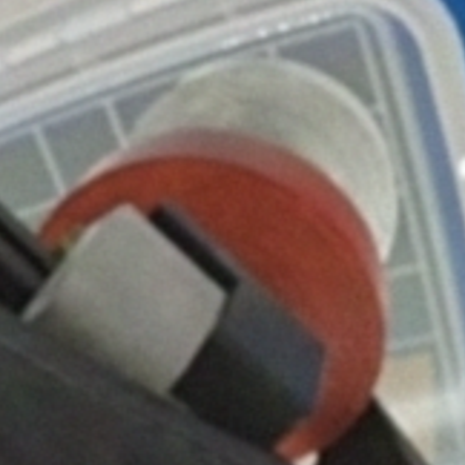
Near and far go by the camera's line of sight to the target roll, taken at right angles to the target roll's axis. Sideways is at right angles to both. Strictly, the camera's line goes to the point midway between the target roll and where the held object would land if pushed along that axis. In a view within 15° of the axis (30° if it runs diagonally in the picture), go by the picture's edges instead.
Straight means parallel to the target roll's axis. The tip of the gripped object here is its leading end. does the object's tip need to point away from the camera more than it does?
yes
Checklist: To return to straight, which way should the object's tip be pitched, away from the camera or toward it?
The tip should be pitched 3° away from the camera.
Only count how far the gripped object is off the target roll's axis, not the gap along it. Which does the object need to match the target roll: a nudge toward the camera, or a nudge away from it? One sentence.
It needs a nudge toward the camera.
